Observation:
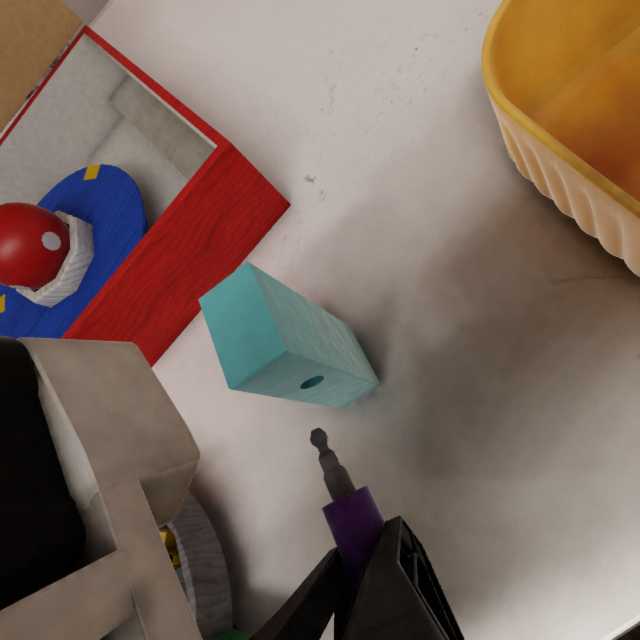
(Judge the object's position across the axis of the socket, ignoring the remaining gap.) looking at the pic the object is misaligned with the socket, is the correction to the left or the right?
to the right
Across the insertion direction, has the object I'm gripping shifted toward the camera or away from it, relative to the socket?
It has shifted toward the camera.
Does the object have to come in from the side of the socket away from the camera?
No
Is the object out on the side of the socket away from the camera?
No
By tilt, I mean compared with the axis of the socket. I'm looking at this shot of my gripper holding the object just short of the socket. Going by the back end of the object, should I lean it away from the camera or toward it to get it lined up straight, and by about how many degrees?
Toward the camera, 3.4°
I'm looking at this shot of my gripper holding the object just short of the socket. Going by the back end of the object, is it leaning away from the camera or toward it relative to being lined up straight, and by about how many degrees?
Away from the camera, 3.4°
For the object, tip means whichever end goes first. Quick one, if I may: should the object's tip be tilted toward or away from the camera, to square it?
Away
